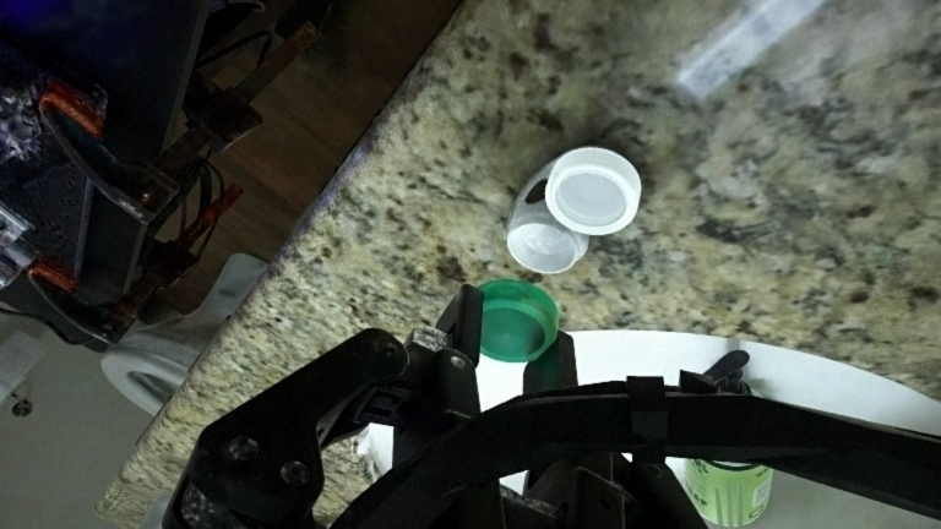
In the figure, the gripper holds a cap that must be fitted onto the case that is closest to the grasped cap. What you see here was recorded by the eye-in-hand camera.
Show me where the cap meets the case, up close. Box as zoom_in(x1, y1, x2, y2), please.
zoom_in(410, 150, 660, 400)
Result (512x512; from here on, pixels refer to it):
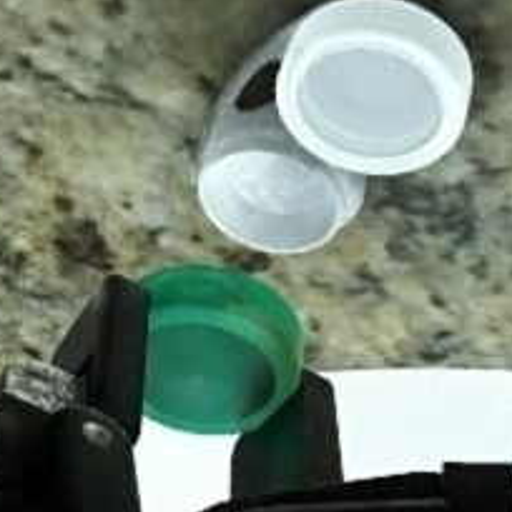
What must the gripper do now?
Tilt the cap's rear end 7° left and 5° farther from the camera, pivoting on its leading end. Move the cap 2.7 mm right and 5.6 mm farther from the camera. Then slide it straight on.
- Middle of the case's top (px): (268, 202)
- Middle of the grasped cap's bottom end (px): (207, 333)
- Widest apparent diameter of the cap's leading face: 192 px
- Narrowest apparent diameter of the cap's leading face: 129 px
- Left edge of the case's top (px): (197, 178)
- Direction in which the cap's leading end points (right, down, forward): [0.17, -0.67, 0.72]
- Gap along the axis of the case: 37.4 mm
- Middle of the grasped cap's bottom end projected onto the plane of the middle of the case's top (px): (261, 176)
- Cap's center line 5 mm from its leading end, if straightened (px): (199, 356)
